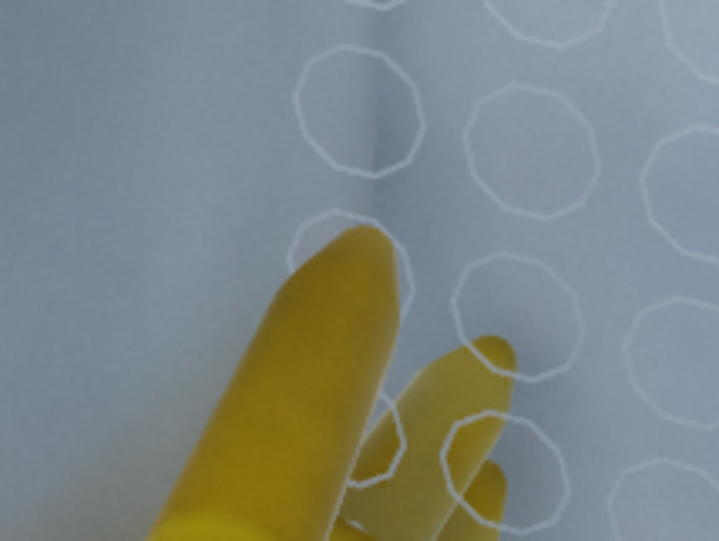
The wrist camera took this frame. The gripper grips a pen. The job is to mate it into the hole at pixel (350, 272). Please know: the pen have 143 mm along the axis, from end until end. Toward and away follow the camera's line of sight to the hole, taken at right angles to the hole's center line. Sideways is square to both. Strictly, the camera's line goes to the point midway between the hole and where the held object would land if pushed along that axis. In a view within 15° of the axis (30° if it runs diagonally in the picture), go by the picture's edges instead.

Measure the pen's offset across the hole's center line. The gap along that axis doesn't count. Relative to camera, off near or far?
Near
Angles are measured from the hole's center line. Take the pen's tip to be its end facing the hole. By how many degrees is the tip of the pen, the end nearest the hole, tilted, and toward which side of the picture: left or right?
10.2° to the left
